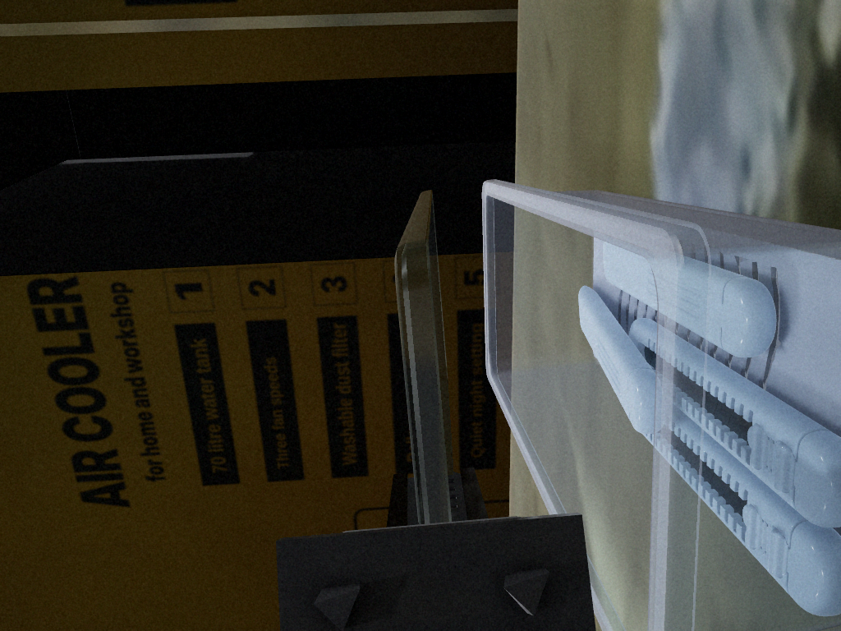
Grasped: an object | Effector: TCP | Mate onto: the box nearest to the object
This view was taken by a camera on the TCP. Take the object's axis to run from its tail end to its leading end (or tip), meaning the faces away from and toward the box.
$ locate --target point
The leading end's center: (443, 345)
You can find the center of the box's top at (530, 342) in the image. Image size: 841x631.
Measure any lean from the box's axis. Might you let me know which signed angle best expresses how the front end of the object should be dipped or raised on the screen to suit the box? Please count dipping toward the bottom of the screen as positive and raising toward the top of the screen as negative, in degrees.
+2°
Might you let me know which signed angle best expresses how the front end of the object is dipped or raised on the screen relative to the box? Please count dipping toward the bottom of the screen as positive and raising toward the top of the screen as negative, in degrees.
-2°
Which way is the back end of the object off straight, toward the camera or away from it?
Away from the camera, by 4°.
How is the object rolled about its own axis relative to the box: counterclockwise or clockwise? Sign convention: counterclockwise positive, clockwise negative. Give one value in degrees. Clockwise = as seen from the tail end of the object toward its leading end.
+1
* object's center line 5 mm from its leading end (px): (430, 346)
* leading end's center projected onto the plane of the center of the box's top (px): (529, 340)
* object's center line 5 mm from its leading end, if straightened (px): (430, 345)
